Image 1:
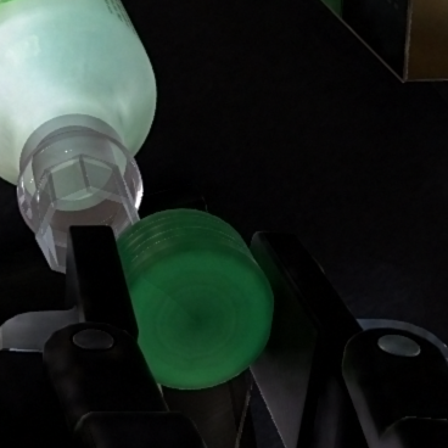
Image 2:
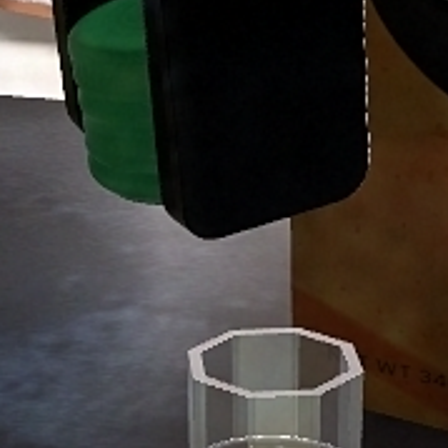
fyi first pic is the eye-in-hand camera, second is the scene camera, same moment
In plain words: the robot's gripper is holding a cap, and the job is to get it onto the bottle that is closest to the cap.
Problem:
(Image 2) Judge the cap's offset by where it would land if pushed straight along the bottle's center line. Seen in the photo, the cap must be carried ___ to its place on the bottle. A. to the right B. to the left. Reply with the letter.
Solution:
A

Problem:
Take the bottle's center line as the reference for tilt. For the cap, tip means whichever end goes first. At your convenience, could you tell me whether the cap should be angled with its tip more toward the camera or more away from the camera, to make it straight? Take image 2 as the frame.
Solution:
Toward

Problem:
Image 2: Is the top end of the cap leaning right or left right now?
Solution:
Left

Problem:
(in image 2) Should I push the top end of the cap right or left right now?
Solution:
Right

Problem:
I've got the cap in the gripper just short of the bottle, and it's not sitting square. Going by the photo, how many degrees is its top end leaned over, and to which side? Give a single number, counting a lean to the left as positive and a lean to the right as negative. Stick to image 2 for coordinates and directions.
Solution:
8°

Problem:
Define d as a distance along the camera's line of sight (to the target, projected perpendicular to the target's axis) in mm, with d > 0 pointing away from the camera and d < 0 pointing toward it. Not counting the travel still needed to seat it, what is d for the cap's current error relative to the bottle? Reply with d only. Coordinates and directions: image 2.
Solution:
9.3
